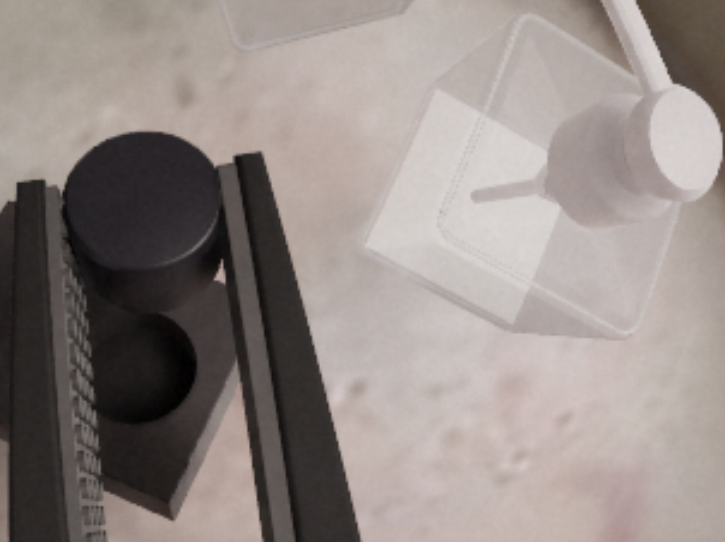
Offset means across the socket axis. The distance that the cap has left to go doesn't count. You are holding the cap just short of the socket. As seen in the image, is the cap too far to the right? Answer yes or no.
Yes

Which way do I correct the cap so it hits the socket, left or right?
left

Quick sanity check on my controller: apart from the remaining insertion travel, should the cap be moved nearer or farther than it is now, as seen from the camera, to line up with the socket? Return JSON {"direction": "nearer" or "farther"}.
{"direction": "nearer"}

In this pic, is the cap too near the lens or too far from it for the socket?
Too far

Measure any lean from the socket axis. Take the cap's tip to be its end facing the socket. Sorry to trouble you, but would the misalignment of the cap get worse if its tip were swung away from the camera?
Yes
